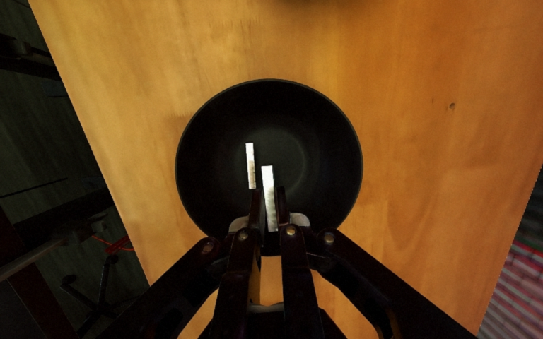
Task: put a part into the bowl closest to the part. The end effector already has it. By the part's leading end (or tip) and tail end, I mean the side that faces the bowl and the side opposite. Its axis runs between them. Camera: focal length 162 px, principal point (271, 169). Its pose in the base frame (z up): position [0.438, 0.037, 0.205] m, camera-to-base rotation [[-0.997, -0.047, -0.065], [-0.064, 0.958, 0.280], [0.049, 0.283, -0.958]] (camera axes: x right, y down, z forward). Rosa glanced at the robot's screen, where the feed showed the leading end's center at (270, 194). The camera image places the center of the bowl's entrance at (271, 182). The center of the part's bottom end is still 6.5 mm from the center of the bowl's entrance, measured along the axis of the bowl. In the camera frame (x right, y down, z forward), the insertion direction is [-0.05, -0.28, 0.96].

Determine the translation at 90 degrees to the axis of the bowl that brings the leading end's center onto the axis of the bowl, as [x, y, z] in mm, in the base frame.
[-0.4, -9.8, 0.0]

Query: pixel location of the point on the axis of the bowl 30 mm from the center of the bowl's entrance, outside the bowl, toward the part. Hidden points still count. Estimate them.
(273, 196)

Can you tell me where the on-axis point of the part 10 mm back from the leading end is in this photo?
(270, 198)

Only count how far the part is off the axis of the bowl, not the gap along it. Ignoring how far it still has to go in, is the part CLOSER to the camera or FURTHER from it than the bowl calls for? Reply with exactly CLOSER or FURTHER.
FURTHER

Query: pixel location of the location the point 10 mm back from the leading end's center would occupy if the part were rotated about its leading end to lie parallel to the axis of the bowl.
(271, 200)

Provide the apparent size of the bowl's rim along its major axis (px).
184

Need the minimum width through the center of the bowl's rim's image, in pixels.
173

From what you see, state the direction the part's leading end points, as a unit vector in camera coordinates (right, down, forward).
[0.02, -0.16, 0.99]

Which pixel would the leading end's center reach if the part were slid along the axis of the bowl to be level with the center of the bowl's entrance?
(270, 191)

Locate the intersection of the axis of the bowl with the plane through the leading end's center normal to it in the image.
(272, 184)

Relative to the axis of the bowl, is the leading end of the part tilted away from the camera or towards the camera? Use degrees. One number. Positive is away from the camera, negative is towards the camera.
8

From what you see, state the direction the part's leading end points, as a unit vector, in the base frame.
[-0.08, 0.12, -0.99]

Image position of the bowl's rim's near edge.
(259, 81)
